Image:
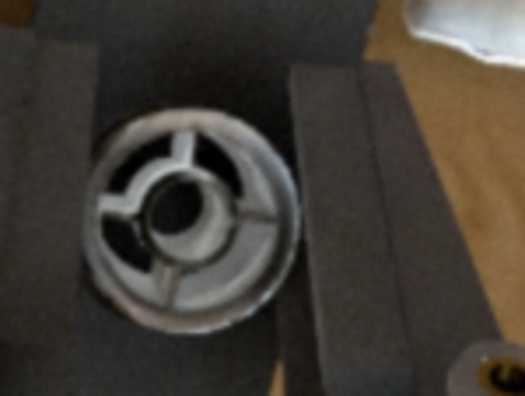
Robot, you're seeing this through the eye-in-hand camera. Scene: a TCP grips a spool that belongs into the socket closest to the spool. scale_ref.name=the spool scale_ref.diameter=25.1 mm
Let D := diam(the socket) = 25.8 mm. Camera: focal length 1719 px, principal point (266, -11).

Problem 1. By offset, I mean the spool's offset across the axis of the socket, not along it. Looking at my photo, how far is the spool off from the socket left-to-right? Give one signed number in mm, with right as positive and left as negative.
+1.5 mm

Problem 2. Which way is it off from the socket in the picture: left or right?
Right

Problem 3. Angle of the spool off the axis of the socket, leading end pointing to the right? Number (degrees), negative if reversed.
-10

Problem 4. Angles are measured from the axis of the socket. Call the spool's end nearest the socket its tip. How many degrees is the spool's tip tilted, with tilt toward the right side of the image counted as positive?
-10°

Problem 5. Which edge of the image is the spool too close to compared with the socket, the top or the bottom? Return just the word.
top

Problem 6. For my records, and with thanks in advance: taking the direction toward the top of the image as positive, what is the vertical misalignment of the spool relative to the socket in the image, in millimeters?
+4.0 mm

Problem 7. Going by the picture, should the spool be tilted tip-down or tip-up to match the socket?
tip-up

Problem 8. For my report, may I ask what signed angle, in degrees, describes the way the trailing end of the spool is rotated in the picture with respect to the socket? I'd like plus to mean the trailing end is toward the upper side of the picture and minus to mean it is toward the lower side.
+2°
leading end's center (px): (169, 201)
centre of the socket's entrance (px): (162, 228)
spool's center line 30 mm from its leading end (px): (186, 218)
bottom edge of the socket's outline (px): (162, 327)
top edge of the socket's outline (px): (162, 129)
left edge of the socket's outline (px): (64, 227)
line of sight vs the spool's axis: 5°
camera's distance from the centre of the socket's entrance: 22.8 cm
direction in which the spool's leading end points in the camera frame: [-0.12, 0.06, 0.99]
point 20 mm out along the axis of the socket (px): (142, 247)
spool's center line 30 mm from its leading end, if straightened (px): (139, 229)
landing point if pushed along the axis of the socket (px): (173, 197)
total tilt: 10°
